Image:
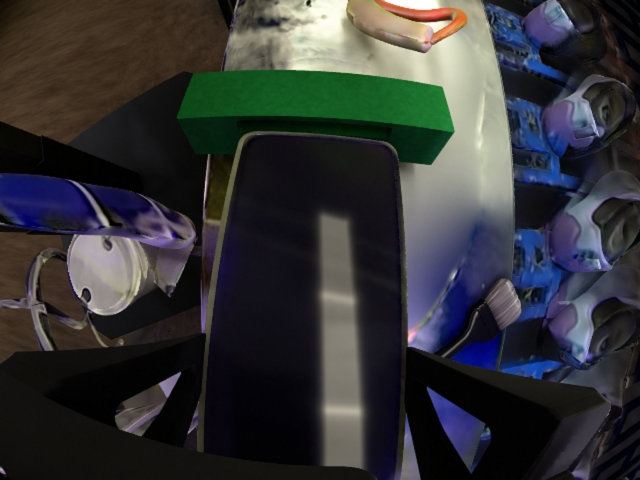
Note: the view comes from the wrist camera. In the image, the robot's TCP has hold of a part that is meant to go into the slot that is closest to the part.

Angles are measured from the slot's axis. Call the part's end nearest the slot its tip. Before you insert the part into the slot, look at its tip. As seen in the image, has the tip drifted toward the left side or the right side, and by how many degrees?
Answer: The right side, 2 degrees

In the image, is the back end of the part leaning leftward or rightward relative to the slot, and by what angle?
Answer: Leftward, 2°

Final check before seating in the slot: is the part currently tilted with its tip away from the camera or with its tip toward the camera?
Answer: It is tilted with its tip 4° away from the camera.

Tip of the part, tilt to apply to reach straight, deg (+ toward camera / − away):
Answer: 4°

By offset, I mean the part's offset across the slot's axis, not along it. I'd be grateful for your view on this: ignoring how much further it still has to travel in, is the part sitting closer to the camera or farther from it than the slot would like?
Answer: farther

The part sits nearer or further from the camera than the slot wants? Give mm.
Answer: Further, 2.2 mm.

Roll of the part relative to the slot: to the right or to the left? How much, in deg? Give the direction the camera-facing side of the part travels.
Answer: Right, 1°
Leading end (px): (319, 138)
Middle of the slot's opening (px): (314, 127)
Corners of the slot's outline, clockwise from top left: (235, 120), (392, 127), (388, 139), (239, 132)
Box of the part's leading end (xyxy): [249, 129, 388, 151]
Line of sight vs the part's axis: 50°
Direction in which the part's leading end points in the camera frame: [0.05, -0.93, 0.36]
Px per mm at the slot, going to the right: 2.0

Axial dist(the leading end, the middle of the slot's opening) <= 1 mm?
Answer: No
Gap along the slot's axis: 5.5 mm
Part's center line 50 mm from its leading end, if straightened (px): (315, 232)
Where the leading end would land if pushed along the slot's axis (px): (319, 130)
